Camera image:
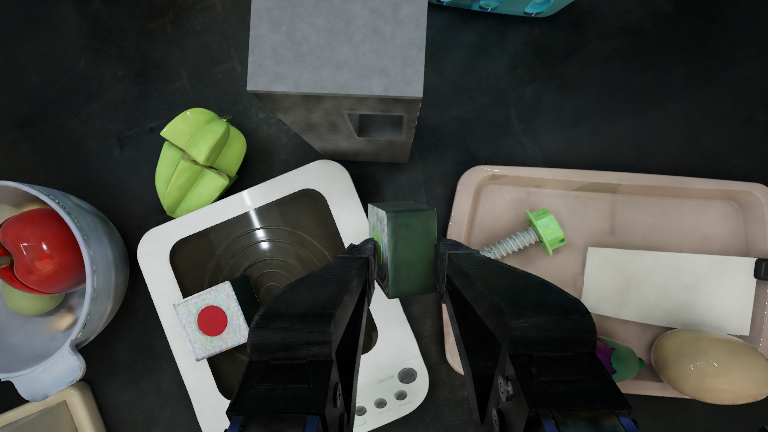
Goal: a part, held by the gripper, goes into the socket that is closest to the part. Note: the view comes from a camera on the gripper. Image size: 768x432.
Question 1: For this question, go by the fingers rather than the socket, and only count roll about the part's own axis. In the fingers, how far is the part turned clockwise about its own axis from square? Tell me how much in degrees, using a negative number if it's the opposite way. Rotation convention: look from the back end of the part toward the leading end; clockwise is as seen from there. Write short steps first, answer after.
Across its leading end, its midline runs from (375, 206) to (420, 204)
Square in the fingers, that would run from (375, 206) to (422, 204)
So it's rolled about 15° clockwise
=> 15
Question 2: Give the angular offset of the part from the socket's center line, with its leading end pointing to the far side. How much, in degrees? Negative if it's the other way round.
-9
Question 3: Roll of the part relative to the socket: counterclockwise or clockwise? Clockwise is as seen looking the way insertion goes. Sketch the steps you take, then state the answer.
Across its leading end, its midline runs from (375, 206) to (420, 204)
Matched to the socket, that would run from (375, 206) to (422, 204)
So it's rolled about 16° clockwise
=> clockwise
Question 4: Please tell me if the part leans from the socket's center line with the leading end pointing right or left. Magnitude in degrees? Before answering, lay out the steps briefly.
Leading end at (398, 205)
30 mm back along its center line: (400, 268)
If it were straight, that would be at (395, 270)
The difference has a component of 5.3 px right
At about 2.13 px/mm, that's 5.3 / 2.13 = 2.5 mm
Its back end leans asin(2.5 / 30) = 5° that way, so its leading end points left
=> 5° left
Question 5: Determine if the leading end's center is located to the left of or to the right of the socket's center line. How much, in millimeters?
11.6 mm right
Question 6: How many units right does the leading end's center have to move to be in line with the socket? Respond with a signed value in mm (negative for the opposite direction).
-11.6
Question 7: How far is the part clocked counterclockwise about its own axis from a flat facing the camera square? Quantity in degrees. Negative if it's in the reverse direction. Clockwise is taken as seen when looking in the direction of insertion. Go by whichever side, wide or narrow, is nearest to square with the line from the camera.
-17
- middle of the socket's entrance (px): (377, 127)
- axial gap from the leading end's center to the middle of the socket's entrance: 35.4 mm
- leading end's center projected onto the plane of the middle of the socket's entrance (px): (402, 129)
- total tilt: 10°
